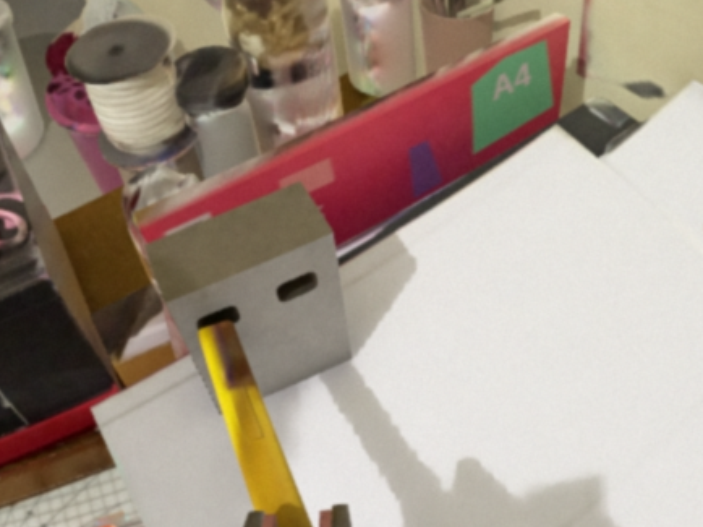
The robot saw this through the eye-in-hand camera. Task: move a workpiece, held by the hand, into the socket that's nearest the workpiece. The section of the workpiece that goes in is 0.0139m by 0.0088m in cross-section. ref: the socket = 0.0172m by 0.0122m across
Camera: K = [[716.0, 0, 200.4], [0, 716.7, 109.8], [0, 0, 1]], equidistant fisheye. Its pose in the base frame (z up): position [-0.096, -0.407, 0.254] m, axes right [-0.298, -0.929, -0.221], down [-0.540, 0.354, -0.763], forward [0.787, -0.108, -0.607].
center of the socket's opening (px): (218, 320)
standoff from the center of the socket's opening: 9.4 mm
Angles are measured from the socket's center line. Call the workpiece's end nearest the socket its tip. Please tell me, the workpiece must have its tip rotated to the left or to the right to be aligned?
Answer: To the left.
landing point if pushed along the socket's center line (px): (207, 311)
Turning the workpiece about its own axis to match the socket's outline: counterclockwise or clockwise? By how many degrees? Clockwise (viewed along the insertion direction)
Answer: 4° counterclockwise
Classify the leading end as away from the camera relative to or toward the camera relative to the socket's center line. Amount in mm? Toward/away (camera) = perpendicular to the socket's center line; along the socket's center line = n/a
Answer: 8.4 mm toward
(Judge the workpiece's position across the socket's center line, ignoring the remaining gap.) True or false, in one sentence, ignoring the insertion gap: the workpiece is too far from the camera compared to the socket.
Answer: False, it is not too far from the camera.
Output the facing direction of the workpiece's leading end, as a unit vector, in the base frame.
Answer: [0.98, -0.05, -0.21]
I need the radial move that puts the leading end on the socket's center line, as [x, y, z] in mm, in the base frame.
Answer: [0.0, -2.5, -8.3]
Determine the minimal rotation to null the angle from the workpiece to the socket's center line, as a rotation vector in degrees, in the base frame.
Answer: [0, -12, 3]
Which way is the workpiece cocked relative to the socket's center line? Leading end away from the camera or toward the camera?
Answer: away
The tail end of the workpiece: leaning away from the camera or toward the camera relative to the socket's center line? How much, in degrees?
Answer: 12° toward
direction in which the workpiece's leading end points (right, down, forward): [-0.20, -0.38, 0.90]
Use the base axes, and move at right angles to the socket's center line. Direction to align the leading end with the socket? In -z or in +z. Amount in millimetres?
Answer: 8.3 mm -z
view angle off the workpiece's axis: 42°
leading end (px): (215, 329)
